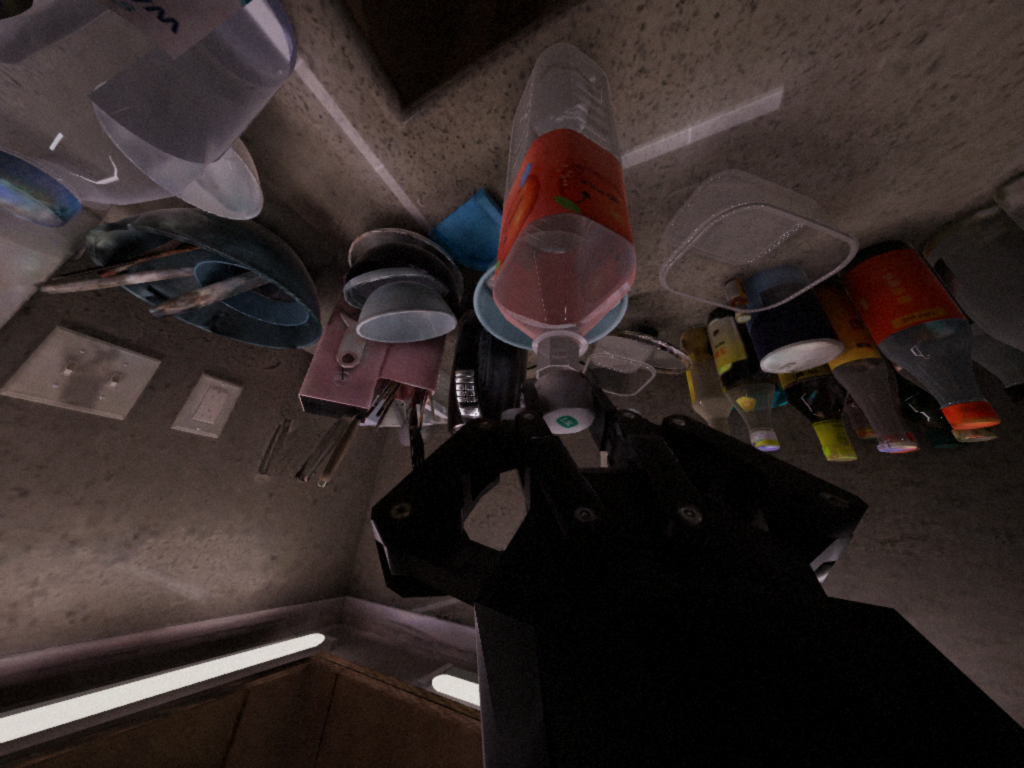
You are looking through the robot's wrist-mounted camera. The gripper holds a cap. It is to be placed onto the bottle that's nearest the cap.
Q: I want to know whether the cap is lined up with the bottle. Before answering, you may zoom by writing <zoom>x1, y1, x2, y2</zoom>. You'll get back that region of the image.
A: <zoom>490, 370, 590, 470</zoom>
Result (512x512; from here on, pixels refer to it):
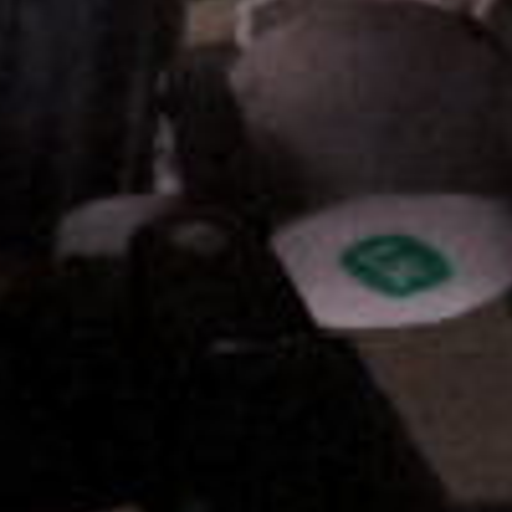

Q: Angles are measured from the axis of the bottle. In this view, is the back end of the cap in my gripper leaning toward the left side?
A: No

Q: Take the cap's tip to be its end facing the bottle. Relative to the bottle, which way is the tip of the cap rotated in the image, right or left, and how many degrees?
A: Left, 7 degrees

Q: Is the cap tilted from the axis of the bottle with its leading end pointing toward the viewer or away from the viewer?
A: Away

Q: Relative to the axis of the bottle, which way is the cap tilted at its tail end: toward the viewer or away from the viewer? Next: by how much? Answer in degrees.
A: Toward, 10°

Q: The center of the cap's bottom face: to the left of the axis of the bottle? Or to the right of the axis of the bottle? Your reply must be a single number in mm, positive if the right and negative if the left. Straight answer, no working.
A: 2.4

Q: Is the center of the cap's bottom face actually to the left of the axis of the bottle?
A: No
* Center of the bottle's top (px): [344, 28]
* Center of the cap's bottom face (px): [366, 86]
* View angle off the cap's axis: 56°
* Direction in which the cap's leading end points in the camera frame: [-0.03, -0.81, 0.59]
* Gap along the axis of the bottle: 7.4 mm
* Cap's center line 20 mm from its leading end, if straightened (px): [366, 262]
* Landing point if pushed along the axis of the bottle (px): [366, 26]
